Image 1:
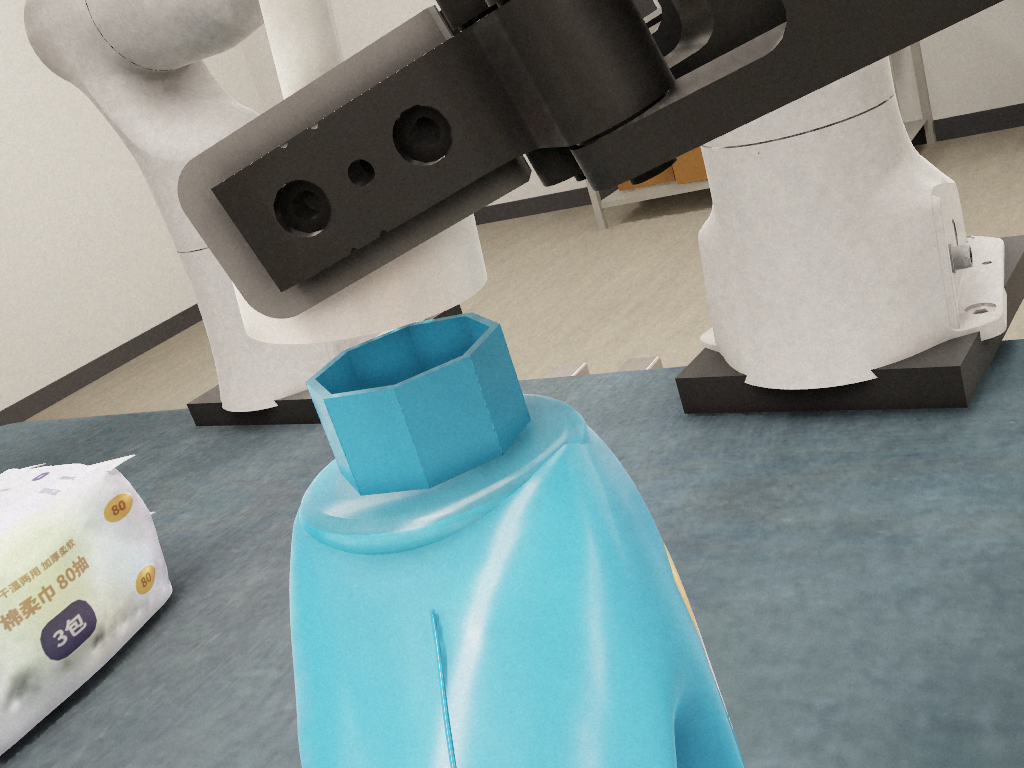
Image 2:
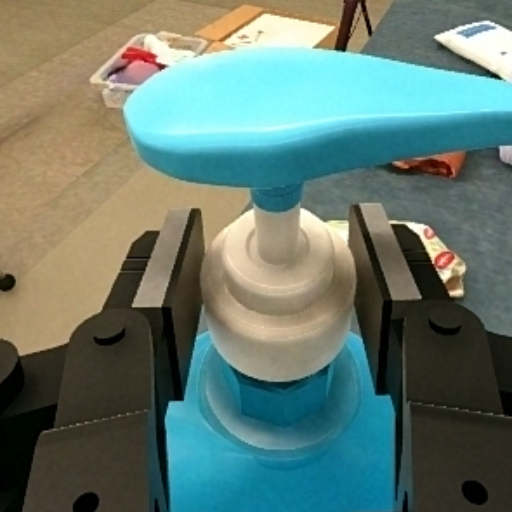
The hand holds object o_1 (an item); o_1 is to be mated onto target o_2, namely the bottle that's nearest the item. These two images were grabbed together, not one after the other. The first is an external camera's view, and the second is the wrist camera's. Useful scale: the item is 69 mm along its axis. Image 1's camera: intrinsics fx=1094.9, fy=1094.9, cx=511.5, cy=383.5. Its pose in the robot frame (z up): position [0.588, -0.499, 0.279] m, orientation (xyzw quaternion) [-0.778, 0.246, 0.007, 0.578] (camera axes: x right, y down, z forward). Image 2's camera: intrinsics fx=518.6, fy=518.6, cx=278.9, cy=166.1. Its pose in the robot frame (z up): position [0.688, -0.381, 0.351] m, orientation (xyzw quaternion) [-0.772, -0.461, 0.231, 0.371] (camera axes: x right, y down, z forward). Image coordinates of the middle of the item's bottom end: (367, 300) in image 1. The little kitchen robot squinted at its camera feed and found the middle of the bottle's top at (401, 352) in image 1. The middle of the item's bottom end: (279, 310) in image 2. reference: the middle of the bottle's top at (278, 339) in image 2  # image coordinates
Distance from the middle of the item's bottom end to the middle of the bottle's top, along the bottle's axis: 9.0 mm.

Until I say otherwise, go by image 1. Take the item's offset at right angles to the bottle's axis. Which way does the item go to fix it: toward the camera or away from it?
Toward the camera, 0.8 mm.
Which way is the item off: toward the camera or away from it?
Away from the camera, 0.8 mm.
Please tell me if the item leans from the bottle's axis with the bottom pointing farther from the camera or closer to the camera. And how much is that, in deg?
Farther, 2°
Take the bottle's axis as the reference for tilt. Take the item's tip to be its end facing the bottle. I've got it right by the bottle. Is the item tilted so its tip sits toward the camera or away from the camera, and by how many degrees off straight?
Tip away from the camera, 2°
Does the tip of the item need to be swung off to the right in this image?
Yes.
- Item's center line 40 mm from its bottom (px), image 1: (298, 13)
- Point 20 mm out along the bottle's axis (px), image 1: (355, 224)
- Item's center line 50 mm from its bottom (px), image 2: (275, 166)
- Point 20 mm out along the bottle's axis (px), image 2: (277, 288)
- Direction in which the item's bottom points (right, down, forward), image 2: [0.01, 0.71, 0.71]
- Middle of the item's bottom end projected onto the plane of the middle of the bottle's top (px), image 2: (279, 331)
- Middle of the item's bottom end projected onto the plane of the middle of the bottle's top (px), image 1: (387, 356)
